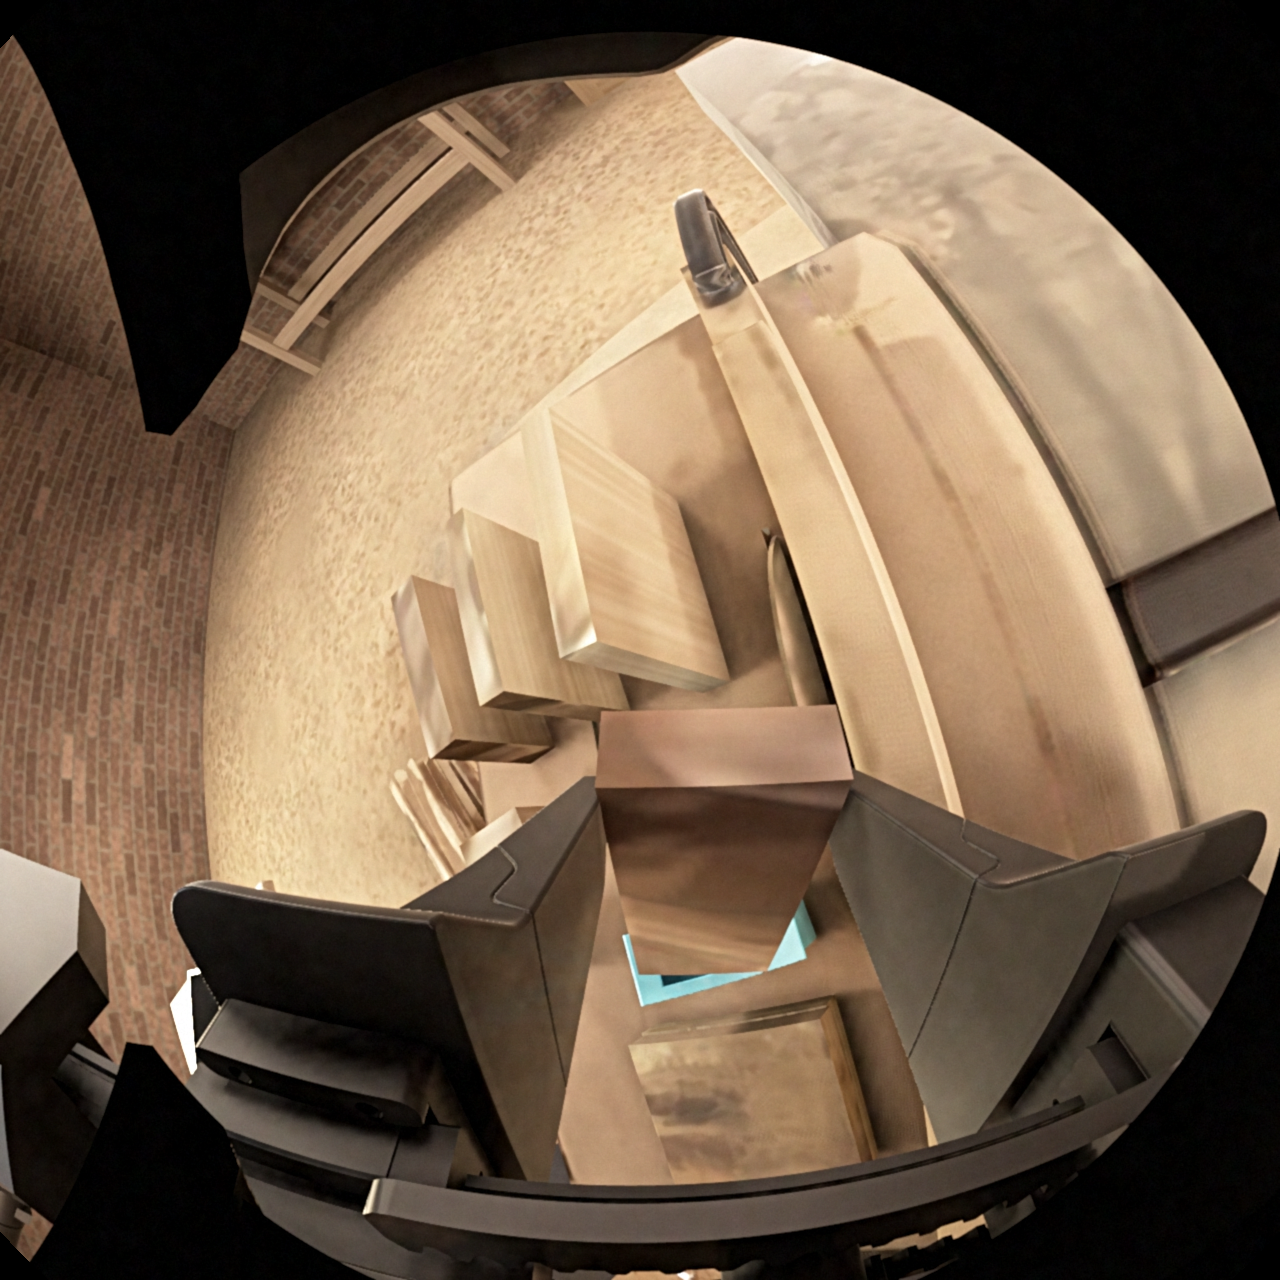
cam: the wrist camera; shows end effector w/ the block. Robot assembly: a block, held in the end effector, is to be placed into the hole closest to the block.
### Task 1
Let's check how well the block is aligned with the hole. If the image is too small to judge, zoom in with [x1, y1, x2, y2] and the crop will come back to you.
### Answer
[250, 590, 940, 1280]
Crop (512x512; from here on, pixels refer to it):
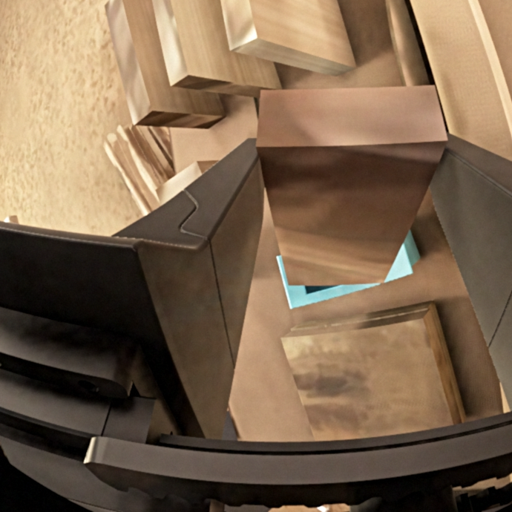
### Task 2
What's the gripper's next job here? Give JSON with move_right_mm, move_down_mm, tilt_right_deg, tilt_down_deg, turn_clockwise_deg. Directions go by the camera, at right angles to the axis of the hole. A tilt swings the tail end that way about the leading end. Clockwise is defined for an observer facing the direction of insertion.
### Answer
{"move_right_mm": 3.5, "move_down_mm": 0.9, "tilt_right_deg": -1, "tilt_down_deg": 17, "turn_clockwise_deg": -15}
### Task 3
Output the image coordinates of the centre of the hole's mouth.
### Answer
[341, 269]
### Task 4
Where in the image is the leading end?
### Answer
[335, 268]
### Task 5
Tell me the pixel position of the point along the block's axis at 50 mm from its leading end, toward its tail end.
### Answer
[340, 228]
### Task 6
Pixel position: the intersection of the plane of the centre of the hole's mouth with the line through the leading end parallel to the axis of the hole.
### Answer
[334, 268]
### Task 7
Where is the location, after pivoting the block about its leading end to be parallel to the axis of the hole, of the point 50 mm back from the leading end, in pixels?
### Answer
[338, 269]
